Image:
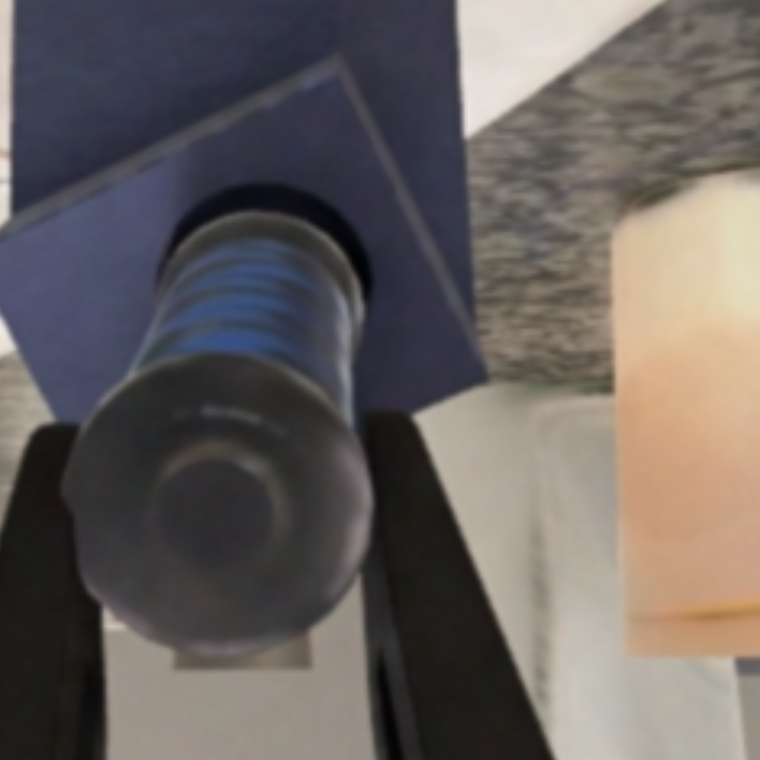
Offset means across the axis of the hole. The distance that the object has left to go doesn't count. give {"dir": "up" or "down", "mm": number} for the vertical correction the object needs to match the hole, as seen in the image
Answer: {"dir": "down", "mm": 2.1}
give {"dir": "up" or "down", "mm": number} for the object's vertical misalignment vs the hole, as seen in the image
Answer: {"dir": "up", "mm": 2.1}
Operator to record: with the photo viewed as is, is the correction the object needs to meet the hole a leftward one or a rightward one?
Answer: Leftward
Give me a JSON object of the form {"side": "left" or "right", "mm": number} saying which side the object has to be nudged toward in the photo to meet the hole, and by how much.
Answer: {"side": "left", "mm": 0.6}
